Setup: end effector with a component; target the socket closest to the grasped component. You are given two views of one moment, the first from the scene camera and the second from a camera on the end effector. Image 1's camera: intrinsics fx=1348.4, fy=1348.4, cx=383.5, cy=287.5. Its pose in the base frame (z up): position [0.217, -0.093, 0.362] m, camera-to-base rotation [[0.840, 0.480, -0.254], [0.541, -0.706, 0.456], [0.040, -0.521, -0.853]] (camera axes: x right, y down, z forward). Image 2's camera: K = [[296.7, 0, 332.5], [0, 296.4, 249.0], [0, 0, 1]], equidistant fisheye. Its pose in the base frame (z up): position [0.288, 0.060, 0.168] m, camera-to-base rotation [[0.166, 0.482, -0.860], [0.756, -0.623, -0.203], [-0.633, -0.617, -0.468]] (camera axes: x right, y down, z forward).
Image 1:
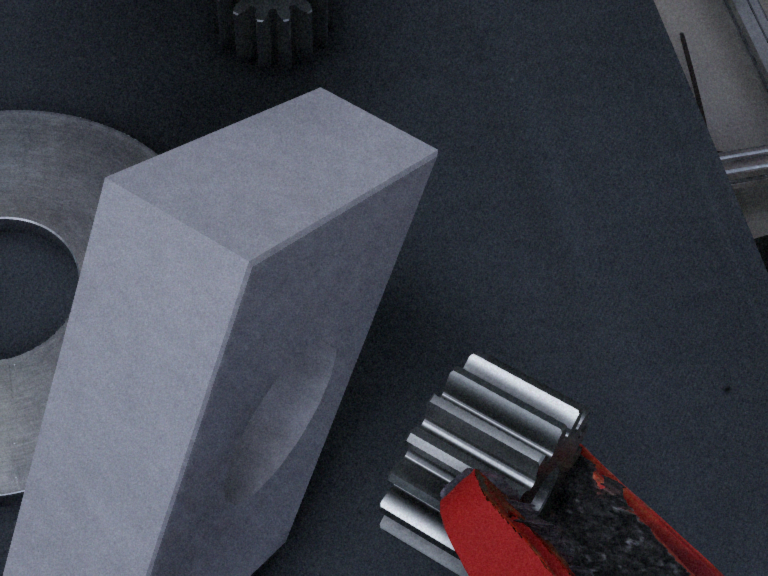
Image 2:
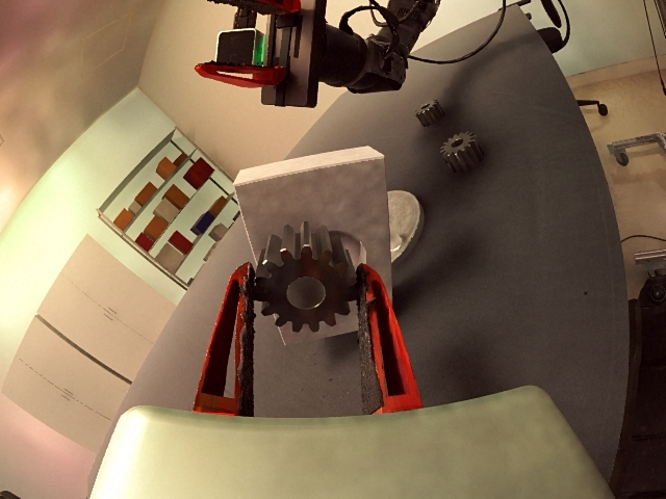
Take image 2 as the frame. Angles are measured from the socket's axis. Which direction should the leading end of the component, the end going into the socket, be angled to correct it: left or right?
left
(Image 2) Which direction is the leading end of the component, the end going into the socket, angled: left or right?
right
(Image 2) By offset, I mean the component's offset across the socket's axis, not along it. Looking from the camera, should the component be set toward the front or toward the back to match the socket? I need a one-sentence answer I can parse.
It should be set toward the back.
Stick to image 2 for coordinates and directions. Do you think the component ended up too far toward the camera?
Yes
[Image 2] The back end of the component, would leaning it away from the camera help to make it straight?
Yes
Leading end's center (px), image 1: [434, 441]
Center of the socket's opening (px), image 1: [282, 420]
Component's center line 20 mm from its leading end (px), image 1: [518, 489]
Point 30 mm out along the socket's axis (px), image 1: [390, 487]
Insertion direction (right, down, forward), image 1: [-0.84, -0.48, 0.25]
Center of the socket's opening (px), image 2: [331, 263]
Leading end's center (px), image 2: [304, 263]
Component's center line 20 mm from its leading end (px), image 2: [305, 286]
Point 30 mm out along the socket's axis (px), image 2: [340, 291]
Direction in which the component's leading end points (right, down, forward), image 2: [-0.10, -0.44, 0.89]
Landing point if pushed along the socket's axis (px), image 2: [299, 229]
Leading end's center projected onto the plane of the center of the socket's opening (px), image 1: [282, 350]
